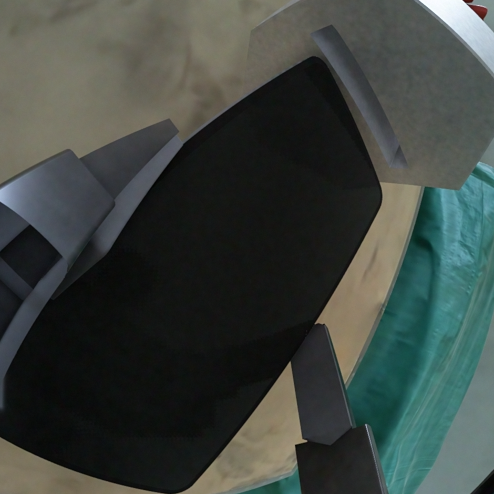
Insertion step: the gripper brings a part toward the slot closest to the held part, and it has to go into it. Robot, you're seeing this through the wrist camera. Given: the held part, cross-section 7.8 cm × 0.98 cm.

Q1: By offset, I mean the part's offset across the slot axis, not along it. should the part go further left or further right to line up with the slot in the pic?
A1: further right
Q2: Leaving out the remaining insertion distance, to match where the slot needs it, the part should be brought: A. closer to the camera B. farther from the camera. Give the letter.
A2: A
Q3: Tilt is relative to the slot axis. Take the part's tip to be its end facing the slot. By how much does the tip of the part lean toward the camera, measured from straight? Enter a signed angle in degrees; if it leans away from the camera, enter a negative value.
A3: -13°
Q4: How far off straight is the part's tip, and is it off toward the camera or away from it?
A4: 13°, away from the camera
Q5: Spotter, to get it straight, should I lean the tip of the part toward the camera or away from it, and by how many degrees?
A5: Toward the camera, 13°
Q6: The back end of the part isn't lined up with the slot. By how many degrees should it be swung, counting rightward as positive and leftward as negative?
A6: +5°
